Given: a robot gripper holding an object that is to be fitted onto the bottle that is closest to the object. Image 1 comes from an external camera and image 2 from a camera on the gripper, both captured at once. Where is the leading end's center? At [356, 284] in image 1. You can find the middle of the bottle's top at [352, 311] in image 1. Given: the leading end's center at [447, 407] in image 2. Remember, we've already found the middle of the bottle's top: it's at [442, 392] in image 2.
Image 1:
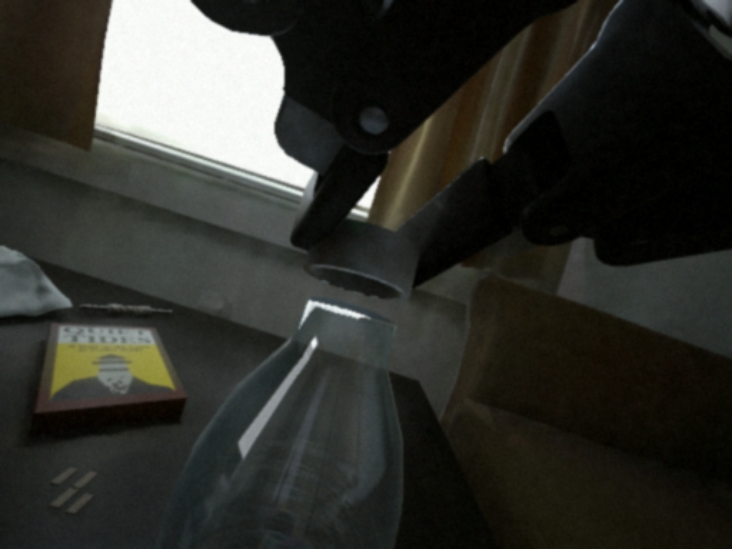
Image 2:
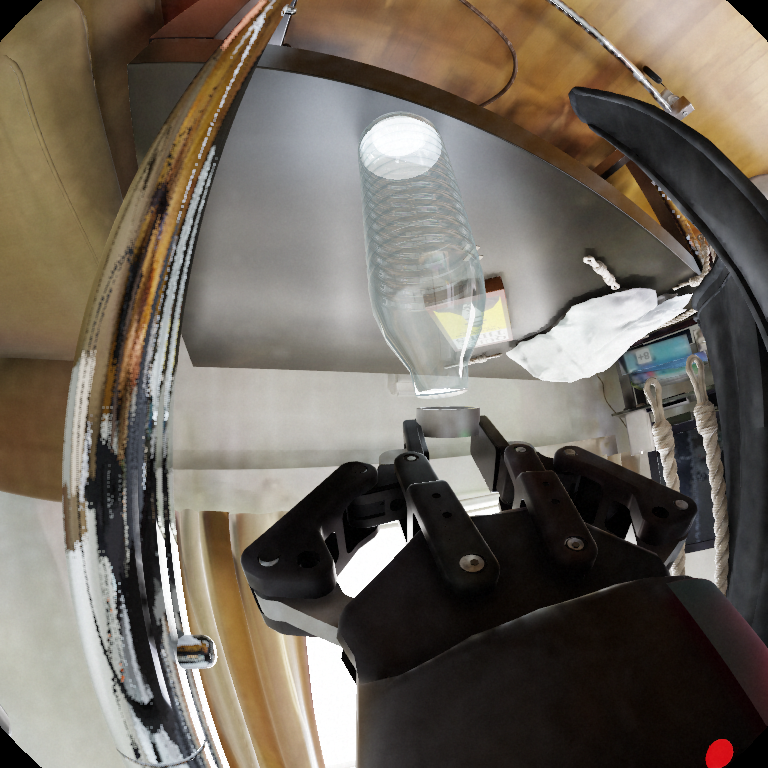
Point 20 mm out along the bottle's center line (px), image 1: [375, 242]
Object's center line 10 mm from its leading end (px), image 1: [365, 250]
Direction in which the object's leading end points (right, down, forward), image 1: [-0.26, 0.94, -0.22]
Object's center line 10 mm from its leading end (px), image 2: [448, 429]
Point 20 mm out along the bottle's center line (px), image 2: [447, 434]
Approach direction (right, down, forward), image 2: [-0.09, -0.96, 0.27]
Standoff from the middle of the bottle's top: 8 mm
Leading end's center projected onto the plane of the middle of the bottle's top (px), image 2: [445, 391]
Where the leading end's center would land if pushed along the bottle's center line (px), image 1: [347, 310]
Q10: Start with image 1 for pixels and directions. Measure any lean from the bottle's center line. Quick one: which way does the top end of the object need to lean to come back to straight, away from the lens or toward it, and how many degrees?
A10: Toward the lens, 15°
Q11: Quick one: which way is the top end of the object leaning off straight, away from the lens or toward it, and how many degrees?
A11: Away from the lens, 15°
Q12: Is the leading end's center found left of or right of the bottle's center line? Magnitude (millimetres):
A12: Left, 1 mm
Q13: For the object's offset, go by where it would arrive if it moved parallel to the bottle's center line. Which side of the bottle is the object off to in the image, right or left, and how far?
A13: Left, 1 mm
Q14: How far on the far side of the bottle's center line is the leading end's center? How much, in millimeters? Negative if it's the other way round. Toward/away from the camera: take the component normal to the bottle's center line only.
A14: -1
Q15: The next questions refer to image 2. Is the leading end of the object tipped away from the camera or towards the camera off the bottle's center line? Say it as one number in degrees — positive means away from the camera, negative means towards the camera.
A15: -14
